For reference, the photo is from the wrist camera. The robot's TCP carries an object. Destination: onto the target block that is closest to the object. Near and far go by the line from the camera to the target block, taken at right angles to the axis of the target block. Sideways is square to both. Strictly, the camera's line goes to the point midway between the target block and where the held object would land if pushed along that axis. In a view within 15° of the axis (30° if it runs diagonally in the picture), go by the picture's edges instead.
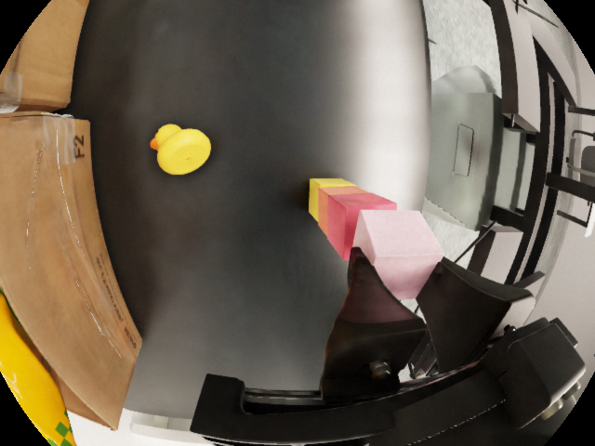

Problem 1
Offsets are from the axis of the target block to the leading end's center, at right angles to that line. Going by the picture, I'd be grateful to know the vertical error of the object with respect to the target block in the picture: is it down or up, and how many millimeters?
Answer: Up, 3.5 mm
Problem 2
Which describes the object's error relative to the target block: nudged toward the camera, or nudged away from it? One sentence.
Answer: It's nudged toward the camera.
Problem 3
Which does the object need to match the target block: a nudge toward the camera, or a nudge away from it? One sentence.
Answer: It needs a nudge away from the camera.
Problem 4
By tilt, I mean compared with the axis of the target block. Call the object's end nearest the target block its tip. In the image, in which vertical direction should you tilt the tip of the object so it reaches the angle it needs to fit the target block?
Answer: Down
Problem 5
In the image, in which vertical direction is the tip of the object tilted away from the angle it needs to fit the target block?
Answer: Up
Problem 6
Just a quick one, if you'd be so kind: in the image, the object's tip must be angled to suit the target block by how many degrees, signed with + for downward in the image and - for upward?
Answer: +22°
